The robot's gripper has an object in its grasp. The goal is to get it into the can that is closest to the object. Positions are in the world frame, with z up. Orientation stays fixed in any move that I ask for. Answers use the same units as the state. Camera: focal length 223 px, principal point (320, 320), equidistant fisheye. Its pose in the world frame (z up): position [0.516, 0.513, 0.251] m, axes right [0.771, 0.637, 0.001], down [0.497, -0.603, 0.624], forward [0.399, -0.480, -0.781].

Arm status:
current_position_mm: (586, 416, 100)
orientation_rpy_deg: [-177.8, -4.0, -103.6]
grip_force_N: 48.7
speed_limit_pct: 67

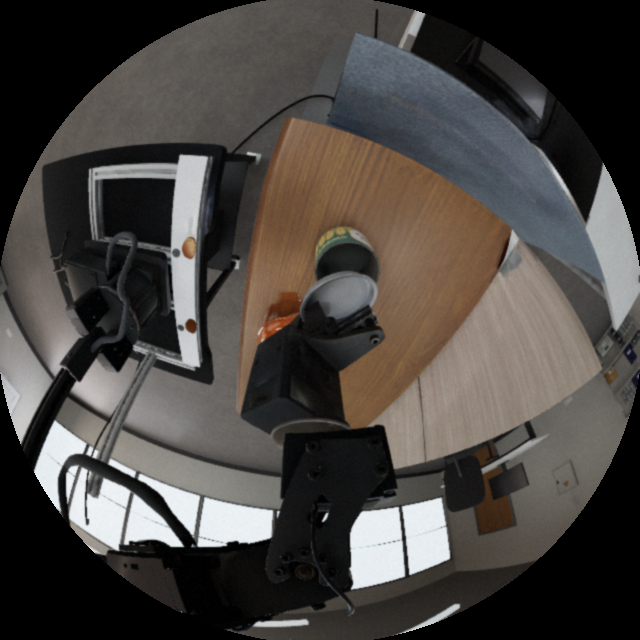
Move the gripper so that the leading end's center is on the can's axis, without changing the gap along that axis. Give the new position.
(594, 427, 100)
